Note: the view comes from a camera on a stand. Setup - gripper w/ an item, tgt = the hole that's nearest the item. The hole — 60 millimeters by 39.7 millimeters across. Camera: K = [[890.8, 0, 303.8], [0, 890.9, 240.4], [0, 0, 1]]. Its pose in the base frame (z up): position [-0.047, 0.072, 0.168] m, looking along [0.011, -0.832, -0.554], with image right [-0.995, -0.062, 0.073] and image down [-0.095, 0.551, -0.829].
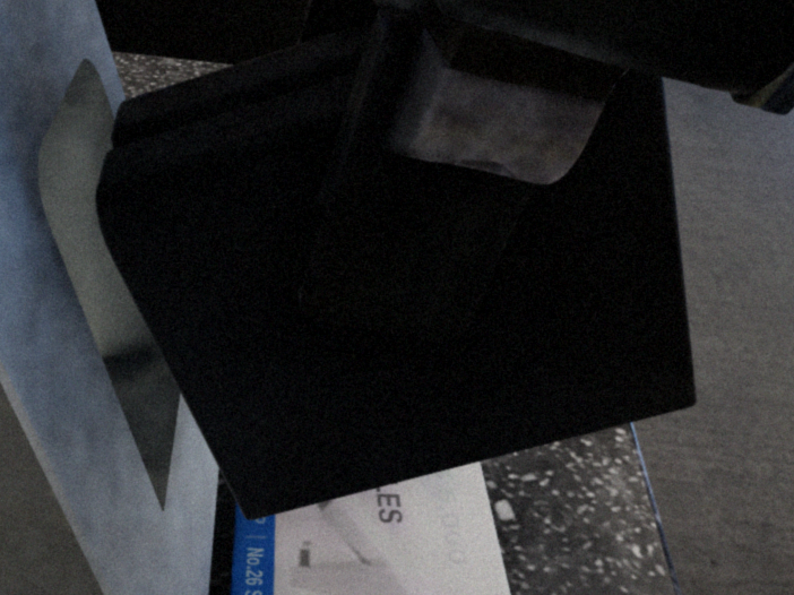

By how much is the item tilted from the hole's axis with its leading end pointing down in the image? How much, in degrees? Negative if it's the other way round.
7
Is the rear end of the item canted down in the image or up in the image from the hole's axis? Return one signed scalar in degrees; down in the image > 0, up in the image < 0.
-7
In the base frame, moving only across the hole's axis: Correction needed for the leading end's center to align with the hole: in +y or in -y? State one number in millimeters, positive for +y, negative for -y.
1.1
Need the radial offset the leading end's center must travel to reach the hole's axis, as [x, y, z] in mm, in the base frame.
[1.7, 1.1, 7.1]
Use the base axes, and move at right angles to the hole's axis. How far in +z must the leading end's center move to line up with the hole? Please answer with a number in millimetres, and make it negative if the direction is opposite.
7.1
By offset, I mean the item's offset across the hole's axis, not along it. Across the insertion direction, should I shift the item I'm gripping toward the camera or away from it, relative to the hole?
I should shift it toward the camera.
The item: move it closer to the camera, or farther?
Closer
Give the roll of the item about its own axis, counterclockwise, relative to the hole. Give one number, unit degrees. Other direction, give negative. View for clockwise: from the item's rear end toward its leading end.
-1
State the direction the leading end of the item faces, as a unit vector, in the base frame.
[0.92, 0.12, -0.37]
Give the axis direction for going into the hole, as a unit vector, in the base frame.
[0.97, 0.08, -0.25]
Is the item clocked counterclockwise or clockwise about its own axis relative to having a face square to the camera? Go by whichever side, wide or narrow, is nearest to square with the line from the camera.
Counterclockwise
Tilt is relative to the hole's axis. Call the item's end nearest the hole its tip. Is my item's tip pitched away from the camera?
Yes.
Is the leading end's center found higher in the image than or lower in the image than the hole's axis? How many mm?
Lower, 5.4 mm
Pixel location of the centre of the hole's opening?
(126, 277)
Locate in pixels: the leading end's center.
(179, 305)
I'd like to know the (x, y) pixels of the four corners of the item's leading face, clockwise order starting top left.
(117, 90), (242, 364), (242, 524), (78, 211)
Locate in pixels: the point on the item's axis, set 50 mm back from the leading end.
(491, 213)
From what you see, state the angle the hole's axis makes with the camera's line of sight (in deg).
74°
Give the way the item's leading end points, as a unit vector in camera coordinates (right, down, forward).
[-0.95, 0.28, 0.11]
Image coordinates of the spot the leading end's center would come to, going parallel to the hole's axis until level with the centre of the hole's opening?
(140, 311)
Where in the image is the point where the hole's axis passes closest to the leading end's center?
(166, 271)
